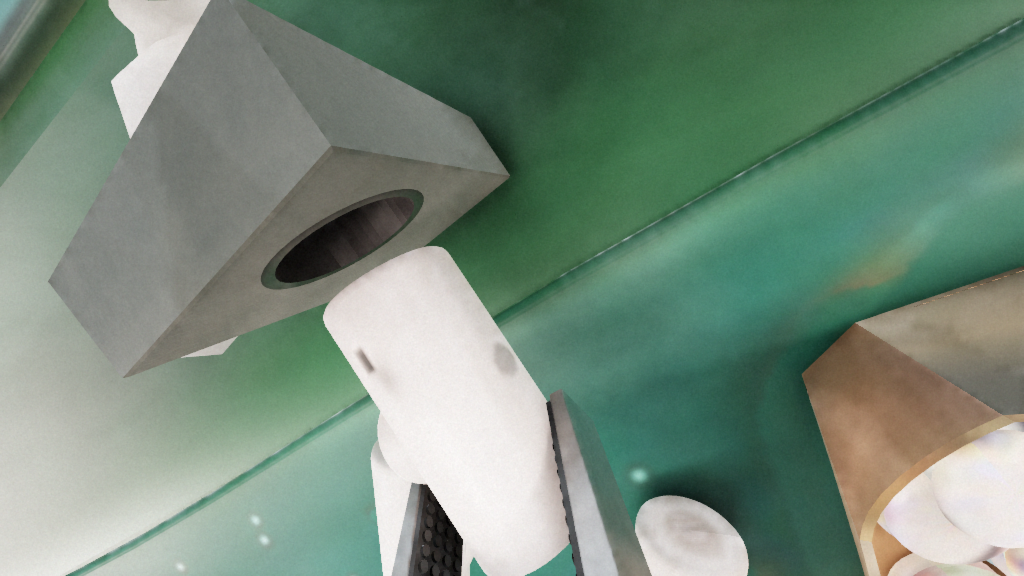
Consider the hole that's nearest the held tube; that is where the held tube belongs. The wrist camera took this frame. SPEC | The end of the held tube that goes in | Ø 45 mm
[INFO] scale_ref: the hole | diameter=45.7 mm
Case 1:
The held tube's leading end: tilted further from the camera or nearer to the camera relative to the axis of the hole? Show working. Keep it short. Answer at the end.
If it were straight, the held tube would be seen about 81° from end-on
It's seen about 76° from end-on
Its rear end leans 81 - 76 = 5° nearer to the camera, so its leading end points further from the camera
Final answer: further

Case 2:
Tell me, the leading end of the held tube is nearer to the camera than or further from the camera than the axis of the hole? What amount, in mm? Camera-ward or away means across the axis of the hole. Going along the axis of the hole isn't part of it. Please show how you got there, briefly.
Leading end at (385,280), hole at (351,241)
Gap along the axis ≈ 14.8 mm
Pushed straight in, it lands at (359,243)
Its miss has a component of 6.3 px further from the camera
Scale that way ≈ 0.91 px/mm
Offset = 6.3 / 0.91 = 6.9 mm
Final answer: further, 6.9 mm

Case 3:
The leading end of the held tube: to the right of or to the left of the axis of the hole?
right

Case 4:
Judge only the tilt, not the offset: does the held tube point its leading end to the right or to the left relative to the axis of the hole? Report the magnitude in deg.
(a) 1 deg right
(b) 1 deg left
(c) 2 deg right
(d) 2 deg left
c
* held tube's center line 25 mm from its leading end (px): (426,342)
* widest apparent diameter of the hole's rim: 157 px
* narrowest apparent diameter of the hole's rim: 46 px
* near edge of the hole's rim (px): (334,219)
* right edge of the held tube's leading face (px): (441,248)
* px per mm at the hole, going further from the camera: 1.0
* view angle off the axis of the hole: 73 deg
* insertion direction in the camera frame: [-0.57, -0.82, -0.05]
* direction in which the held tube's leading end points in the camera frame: [-0.56, -0.83, 0.03]
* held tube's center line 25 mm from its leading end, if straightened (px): (428,341)
